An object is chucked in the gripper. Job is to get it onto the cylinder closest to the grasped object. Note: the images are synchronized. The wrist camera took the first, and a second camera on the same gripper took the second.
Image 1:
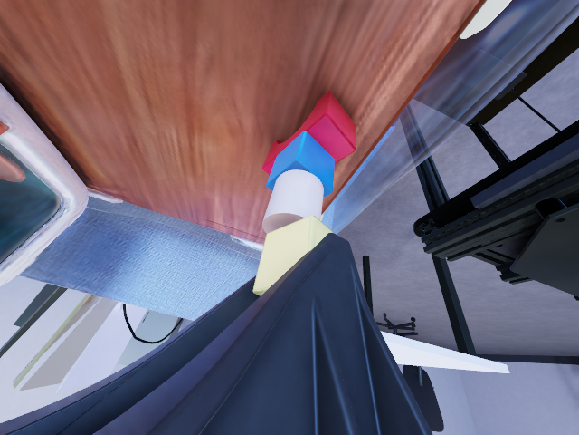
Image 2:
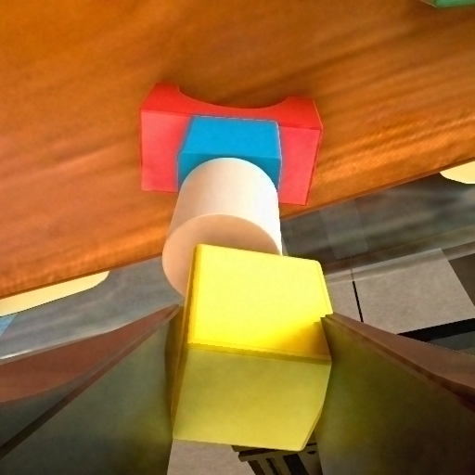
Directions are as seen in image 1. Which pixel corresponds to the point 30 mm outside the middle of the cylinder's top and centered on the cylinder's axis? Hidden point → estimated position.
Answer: (277, 292)
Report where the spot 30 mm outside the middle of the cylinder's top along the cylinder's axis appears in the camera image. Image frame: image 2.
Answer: (211, 368)
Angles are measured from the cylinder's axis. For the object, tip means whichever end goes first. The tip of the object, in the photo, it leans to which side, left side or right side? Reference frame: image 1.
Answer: left
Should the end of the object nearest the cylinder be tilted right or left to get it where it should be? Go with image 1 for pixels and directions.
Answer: right
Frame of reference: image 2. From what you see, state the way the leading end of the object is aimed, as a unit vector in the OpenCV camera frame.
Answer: [0.00, -0.59, 0.80]
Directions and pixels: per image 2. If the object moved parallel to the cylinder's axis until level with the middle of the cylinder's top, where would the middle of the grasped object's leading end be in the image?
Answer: (246, 290)
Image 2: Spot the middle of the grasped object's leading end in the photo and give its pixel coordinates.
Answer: (245, 299)
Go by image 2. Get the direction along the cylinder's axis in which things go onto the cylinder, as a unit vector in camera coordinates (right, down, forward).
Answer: [0.03, -0.56, 0.82]
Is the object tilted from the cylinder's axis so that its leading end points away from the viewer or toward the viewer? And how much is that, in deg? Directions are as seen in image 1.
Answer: 0°
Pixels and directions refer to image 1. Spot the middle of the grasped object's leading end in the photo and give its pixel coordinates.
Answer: (308, 240)
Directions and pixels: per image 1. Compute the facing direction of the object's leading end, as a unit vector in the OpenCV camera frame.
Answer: [0.13, -0.79, 0.60]
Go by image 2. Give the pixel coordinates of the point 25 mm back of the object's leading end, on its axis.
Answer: (247, 390)
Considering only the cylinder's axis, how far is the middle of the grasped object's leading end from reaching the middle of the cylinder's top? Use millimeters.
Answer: 3 mm
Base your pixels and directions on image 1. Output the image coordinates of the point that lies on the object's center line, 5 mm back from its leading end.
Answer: (307, 249)
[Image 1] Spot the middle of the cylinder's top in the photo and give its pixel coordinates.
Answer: (290, 231)
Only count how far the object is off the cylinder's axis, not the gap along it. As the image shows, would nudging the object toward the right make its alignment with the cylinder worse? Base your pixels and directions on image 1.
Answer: Yes
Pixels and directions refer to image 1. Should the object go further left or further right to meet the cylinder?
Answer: left
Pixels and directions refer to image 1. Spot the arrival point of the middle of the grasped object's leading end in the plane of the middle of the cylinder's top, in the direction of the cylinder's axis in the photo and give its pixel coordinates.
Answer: (309, 234)
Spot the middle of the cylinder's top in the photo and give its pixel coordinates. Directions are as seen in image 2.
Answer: (222, 265)
